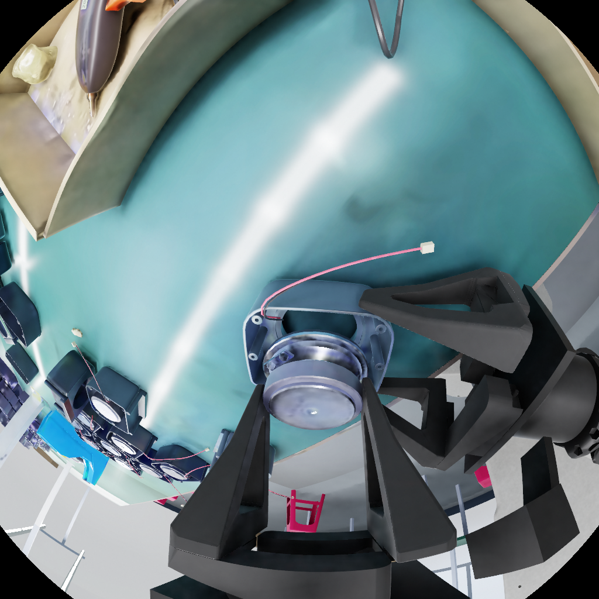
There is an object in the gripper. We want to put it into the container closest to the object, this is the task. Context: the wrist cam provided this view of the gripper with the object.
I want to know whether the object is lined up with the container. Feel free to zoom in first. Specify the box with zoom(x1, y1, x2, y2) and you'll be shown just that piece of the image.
zoom(180, 190, 440, 450)
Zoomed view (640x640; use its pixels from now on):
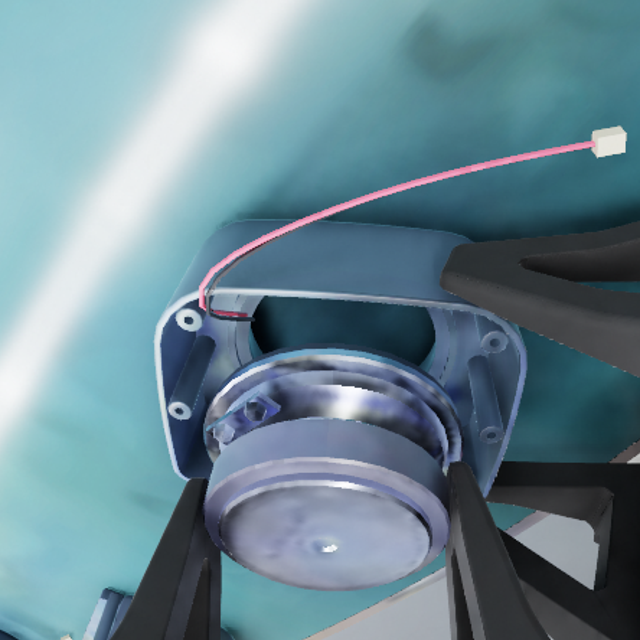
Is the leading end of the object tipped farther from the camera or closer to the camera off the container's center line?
Closer
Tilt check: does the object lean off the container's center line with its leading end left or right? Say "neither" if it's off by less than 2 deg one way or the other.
neither
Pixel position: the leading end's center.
(333, 437)
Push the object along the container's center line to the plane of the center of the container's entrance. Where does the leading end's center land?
(336, 409)
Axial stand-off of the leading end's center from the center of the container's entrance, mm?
8.7 mm
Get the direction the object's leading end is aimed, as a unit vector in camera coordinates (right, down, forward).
[0.11, -0.56, 0.82]
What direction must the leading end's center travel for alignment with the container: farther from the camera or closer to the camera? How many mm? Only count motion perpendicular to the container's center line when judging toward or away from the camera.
Farther, 0.1 mm
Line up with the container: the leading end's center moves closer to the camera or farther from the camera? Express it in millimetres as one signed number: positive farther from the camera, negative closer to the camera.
0.1
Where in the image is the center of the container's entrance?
(336, 409)
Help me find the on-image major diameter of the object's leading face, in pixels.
251 px
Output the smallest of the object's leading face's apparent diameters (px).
164 px
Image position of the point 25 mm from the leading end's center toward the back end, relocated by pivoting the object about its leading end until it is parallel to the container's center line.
(324, 534)
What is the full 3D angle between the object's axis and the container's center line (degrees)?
5 deg
